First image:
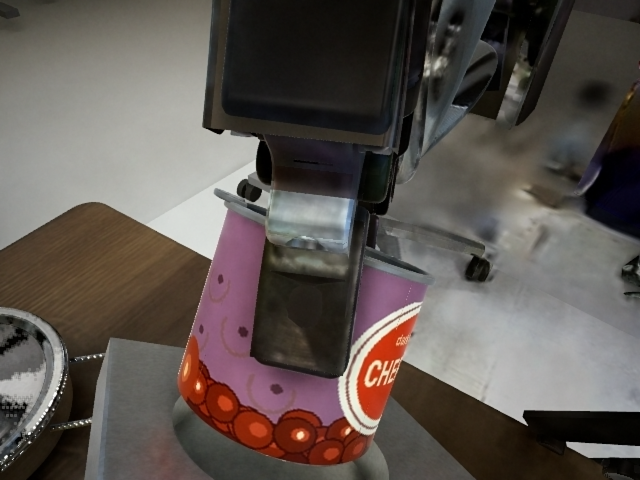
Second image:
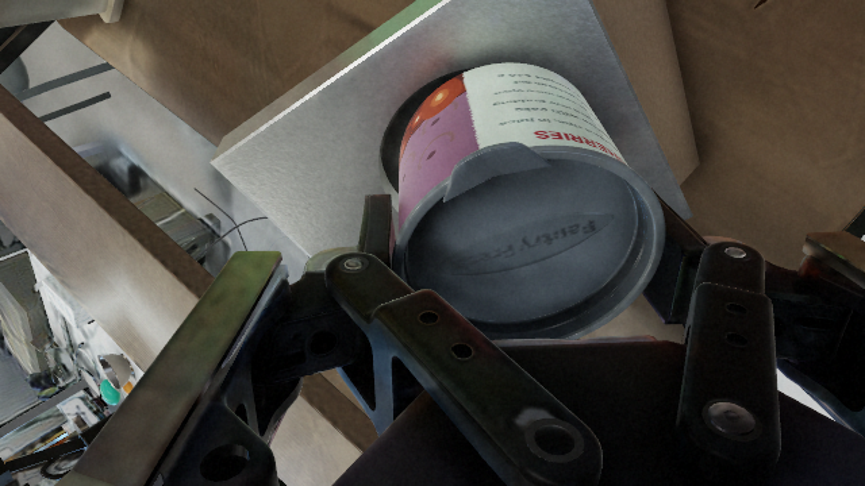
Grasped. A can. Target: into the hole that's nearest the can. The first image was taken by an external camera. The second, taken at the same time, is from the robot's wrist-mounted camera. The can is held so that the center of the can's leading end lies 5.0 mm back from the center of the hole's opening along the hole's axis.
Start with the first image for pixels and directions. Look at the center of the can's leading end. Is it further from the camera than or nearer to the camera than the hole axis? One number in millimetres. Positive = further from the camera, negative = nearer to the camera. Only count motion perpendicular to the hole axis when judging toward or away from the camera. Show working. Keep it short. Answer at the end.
The first image: leading end at (274, 402), hole at (283, 432)
The second image: leading end at (497, 155), hole at (478, 164)
Let g be the gap along the axis, d the offset away from the first image's camera, and s the offset to the right in the first image
s ≈ -5.5 mm
In the first image it looks 7.0 mm out along the axis: 0.88 g + 0.47 d + 0.01 s = 7.0
In the second image it looks 6.3 mm across the axis (right is positive): 0.99 d - 0.12 s = 6.3
Solving: g = 5.0 mm, d = 5.7 mm
Answer: 5.7
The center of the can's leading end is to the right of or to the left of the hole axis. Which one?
left
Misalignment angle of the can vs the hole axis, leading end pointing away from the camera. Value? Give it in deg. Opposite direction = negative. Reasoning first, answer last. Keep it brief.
Leading end at (274, 402)
10 mm back along its center line: (285, 373)
If it were straight, that would be at (284, 372)
The difference has a component of 0.3 px further from the camera
At about 1.27 px/mm, that's 0.3 / 1.27 = 0.2 mm
Its back end leans asin(0.2 / 10) = 1° that way, so its leading end points nearer to the camera
Answer: -1
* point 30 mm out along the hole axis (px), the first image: (314, 338)
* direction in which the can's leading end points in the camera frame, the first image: [-0.35, 0.93, 0.06]
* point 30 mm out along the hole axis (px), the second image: (488, 217)
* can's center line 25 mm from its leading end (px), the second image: (510, 202)
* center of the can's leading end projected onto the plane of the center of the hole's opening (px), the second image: (495, 147)
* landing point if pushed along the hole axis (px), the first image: (269, 417)
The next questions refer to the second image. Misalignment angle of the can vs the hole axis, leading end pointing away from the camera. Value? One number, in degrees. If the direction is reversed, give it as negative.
-3
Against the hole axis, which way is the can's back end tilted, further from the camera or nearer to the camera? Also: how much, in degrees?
3° further
